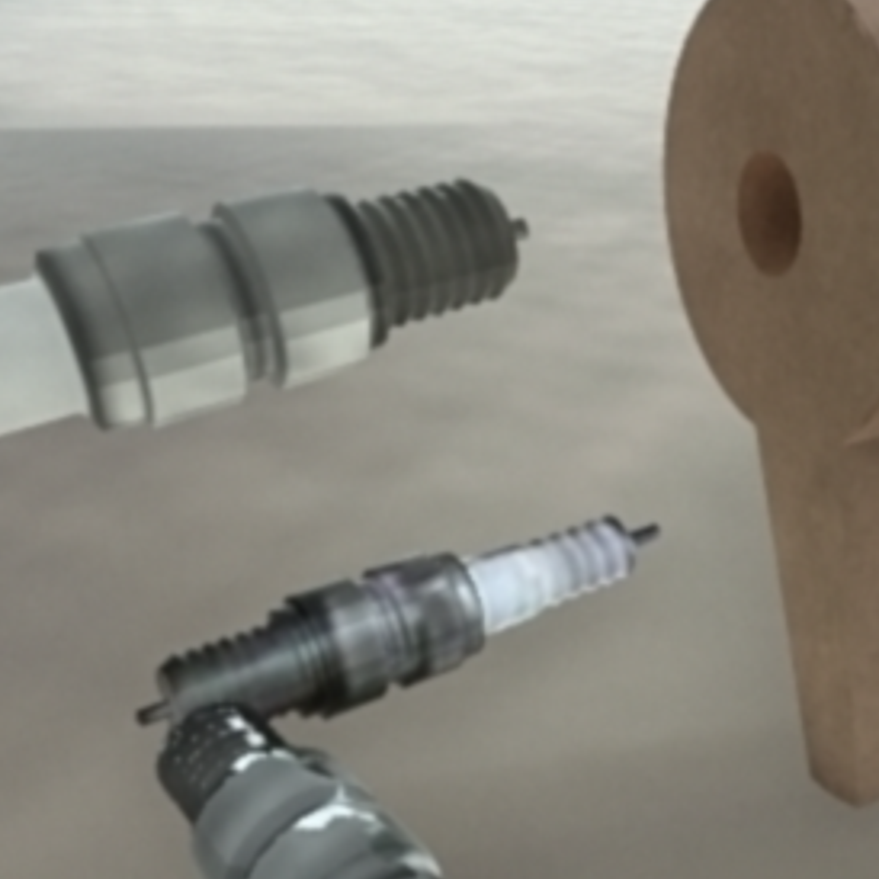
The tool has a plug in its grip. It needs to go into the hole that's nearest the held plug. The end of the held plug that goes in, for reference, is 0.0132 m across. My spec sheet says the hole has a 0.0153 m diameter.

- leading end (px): (527, 226)
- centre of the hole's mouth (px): (768, 214)
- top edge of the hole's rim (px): (761, 150)
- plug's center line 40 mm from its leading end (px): (133, 327)
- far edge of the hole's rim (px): (737, 217)
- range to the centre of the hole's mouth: 14.6 cm
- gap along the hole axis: 30.0 mm
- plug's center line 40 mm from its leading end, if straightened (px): (112, 269)
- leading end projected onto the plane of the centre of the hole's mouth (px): (764, 202)
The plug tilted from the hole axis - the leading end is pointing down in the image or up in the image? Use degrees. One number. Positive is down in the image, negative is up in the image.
-8
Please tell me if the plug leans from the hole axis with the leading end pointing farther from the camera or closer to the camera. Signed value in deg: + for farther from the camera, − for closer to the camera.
6
